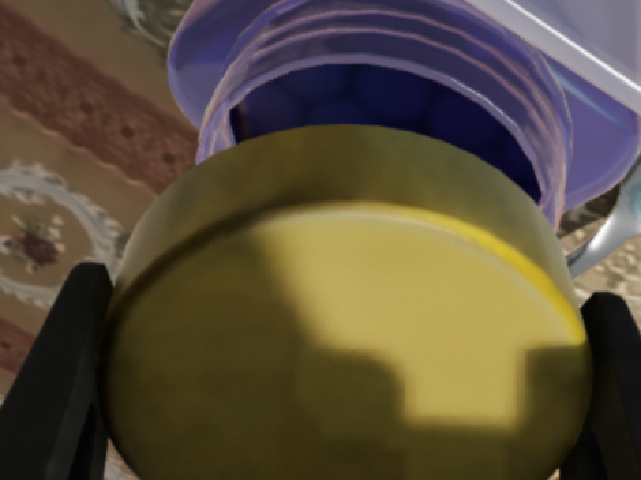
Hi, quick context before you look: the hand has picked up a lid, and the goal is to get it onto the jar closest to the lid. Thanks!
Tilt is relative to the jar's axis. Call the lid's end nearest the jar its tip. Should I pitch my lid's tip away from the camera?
No.
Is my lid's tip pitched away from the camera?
Yes.
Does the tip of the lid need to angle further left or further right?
Further right
